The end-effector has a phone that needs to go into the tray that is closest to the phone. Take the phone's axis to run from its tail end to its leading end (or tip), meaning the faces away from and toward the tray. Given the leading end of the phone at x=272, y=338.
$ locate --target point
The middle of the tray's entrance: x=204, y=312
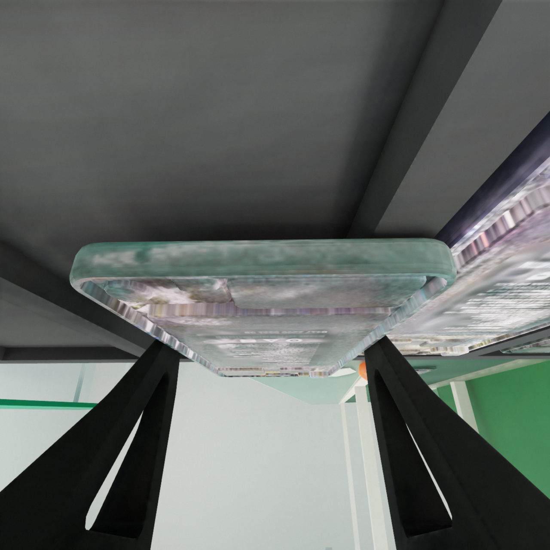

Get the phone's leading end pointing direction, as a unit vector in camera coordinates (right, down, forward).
[-0.01, -0.91, 0.42]

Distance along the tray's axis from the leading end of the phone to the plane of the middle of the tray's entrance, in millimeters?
2.1 mm

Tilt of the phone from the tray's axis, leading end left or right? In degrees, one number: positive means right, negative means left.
0.7

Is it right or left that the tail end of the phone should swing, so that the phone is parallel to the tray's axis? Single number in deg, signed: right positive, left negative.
0.7

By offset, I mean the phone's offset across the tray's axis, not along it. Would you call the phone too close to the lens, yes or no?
No

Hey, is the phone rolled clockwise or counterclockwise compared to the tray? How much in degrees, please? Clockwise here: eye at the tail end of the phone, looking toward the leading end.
Counterclockwise, 1.0°

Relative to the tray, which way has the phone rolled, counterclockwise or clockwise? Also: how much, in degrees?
Counterclockwise, 1.0°

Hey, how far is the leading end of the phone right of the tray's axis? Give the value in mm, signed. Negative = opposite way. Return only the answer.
26.1

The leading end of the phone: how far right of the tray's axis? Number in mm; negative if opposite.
26.1
